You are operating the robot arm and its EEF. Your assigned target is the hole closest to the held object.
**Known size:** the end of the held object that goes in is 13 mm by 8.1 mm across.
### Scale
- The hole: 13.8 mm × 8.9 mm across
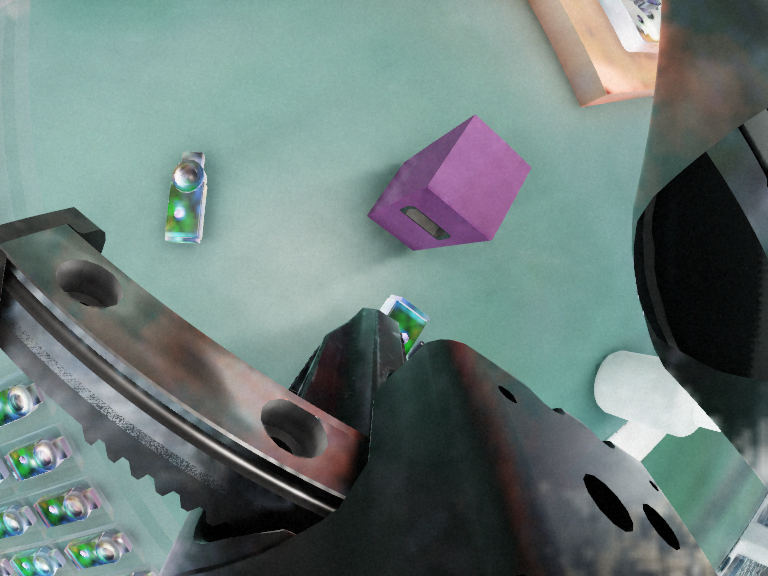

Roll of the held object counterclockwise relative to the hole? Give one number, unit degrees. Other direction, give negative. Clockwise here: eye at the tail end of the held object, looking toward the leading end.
-5

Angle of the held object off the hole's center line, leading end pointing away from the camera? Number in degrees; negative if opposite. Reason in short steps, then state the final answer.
If it were straight, the held object would be seen about 81° from end-on
It's seen about 81° from end-on
Its tail end leans 81 - 81 = 0°
Answer: 0

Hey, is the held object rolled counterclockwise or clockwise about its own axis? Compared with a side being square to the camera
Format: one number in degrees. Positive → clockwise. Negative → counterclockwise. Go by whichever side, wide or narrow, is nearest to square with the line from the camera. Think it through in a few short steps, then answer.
Across its leading end, its midline runs from [395, 294] to [425, 317]
Square to the camera, that would run from [393, 295] to [428, 317]
So it's rolled about 27° clockwise
Answer: 27

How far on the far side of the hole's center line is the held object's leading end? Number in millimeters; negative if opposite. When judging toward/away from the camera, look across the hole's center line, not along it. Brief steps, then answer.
Leading end at [411, 306], hole at [425, 223]
Gap along the axis ≈ 24.2 mm
Pushed straight in, it lands at [451, 240]
Its miss has a component of 1.2 px farther from the camera
Scale that way ≈ 1.09 px/mm
Offset = 1.2 / 1.09 = 1.1 mm
Answer: 1.1

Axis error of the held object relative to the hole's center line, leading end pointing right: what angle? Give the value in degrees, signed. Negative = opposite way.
1

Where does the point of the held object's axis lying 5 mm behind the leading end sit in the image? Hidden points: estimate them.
[402, 320]

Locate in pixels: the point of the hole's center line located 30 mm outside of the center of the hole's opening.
[373, 305]

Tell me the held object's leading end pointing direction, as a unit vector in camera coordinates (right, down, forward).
[0.54, -0.83, 0.15]

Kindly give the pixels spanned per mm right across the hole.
3.2

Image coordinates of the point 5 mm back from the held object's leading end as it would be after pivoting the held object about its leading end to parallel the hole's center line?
[402, 320]

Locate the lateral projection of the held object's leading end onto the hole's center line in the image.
[383, 288]
